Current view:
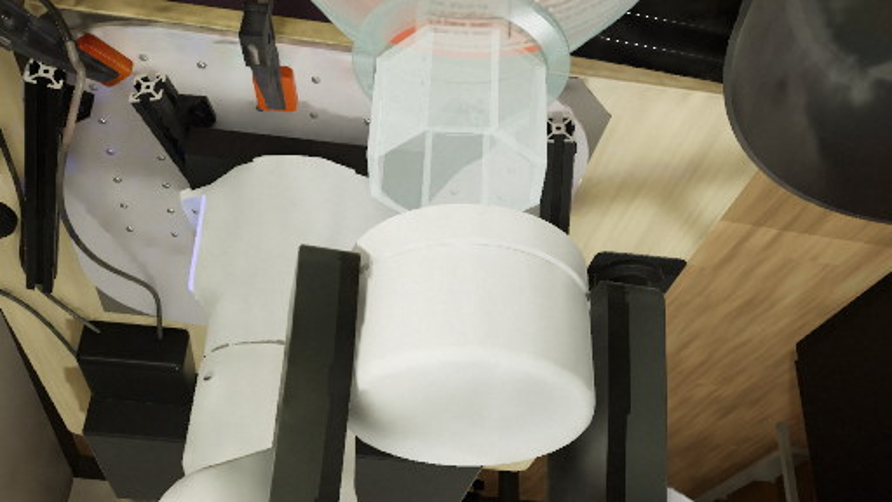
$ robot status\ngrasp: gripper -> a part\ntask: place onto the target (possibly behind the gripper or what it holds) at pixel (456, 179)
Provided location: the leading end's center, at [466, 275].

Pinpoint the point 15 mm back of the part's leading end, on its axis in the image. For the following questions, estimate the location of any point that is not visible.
[463, 378]
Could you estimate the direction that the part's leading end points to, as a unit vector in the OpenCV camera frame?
[0.03, -0.81, 0.58]
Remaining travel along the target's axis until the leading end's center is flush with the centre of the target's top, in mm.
14.9 mm
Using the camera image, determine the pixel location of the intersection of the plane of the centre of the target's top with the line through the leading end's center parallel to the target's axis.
[469, 180]
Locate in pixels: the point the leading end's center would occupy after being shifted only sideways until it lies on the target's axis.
[452, 274]
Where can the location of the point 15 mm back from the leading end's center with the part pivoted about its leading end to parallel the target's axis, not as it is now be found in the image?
[462, 383]
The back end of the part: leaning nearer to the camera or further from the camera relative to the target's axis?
Nearer
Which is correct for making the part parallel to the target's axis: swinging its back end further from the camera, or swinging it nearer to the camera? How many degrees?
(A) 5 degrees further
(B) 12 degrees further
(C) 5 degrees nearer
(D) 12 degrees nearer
A
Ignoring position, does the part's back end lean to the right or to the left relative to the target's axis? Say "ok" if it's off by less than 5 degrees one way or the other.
ok
